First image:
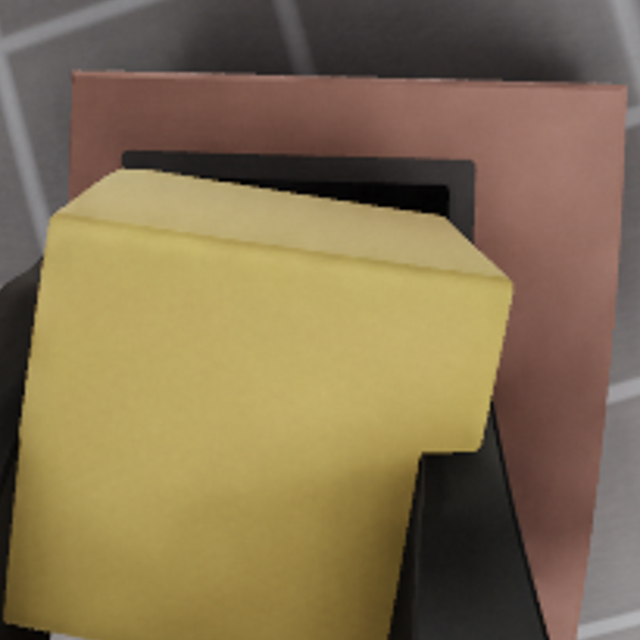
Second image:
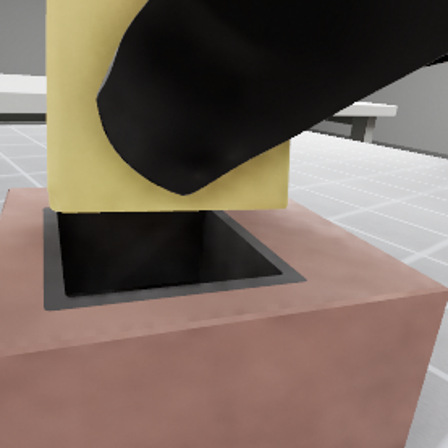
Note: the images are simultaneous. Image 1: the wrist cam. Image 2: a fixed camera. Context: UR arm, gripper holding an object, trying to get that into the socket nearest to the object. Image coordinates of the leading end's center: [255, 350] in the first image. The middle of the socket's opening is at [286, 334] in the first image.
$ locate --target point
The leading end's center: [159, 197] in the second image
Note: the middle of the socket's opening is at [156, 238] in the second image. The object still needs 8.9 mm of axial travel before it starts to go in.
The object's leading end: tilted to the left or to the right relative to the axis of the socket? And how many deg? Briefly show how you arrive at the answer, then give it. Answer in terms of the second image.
Leading end at [159, 197]
10 mm back along its center line: [159, 142]
If it were straight, that would be at [162, 143]
The difference has a component of 2.9 px to the left
At about 5.61 px/mm, that's 2.9 / 5.61 = 0.5 mm
Its back end leans asin(0.5 / 10) = 3° that way, so its leading end points to the right
=> 3° right
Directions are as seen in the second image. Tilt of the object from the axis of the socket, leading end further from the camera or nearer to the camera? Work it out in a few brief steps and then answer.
Leading end at [159, 197]
10 mm back along its center line: [159, 142]
If it were straight, that would be at [162, 143]
The difference has a component of 1.9 px further from the camera
At about 0.98 px/mm, that's 1.9 / 0.98 = 1.9 mm
Its back end leans asin(1.9 / 10) = 11° that way, so its leading end points nearer to the camera
=> Nearer
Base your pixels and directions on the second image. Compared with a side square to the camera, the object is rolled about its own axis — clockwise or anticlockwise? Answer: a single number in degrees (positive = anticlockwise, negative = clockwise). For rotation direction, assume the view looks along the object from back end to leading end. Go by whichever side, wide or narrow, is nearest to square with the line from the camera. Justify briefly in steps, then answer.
Across its leading end, its midline runs from [59, 198] to [249, 196]
Square to the camera, that would run from [61, 197] to [252, 198]
So it's rolled about 7° anticlockwise
=> 7
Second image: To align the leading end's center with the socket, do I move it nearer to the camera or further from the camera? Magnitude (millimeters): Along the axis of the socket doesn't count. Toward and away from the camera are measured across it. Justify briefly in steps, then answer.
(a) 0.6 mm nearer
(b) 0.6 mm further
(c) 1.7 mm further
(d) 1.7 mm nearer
The second image: leading end at [159, 197], socket at [156, 238]
The first image: leading end at [255, 350], socket at [286, 334]
Let g be the gap along the axis, d the offset away from the second image's camera, and s the offset to the right in the second image
s ≈ 0.1 mm
In the second image it looks 7.5 mm out along the axis: 0.91 g + 0.4 d = 7.5
In the first image it looks -1.5 mm across the axis (right is positive): 0.93 d + 0.36 s = -1.5
Solving: g = 9.0 mm, d = -1.7 mm
=> c
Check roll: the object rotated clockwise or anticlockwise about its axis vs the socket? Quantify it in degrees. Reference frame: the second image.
8° clockwise
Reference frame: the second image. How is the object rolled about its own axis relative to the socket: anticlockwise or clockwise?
Clockwise
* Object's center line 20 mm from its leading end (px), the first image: [248, 409]
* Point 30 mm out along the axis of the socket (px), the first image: [217, 415]
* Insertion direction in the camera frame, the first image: [0.24, 0.01, 0.97]
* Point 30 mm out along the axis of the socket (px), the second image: [165, 78]
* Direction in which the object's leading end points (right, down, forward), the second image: [-0.01, 1.00, 0.09]
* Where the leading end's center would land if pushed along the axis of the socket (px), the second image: [156, 242]
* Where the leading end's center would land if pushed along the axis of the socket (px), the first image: [273, 330]
